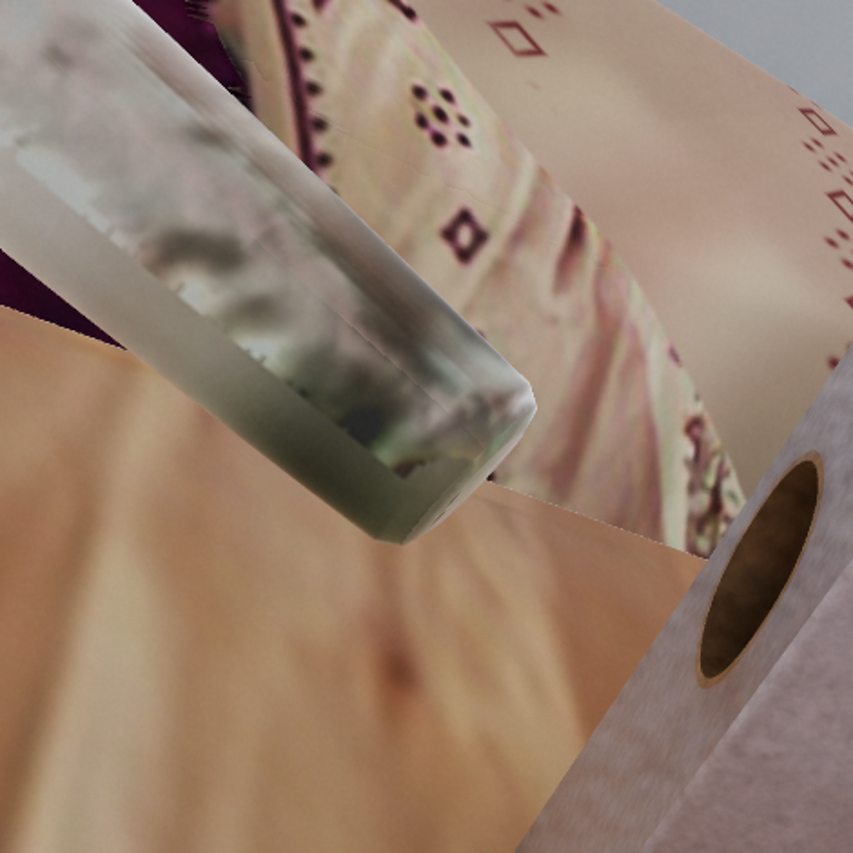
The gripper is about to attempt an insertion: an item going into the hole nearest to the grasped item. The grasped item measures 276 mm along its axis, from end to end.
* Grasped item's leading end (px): (476,481)
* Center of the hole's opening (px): (757,567)
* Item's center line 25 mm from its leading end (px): (283,313)
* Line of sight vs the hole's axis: 76°
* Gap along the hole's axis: 29.6 mm
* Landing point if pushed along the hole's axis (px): (719,601)

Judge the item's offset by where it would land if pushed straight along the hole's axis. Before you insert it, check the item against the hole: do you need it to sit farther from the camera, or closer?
Closer

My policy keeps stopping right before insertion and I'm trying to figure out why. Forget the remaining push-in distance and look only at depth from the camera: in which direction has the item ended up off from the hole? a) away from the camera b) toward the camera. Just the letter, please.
a

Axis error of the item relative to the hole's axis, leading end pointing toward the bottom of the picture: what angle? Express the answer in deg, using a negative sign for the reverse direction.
15

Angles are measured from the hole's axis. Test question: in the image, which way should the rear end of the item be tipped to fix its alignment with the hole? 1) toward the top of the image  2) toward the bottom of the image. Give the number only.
2

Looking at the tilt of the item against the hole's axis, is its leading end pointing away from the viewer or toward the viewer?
Toward
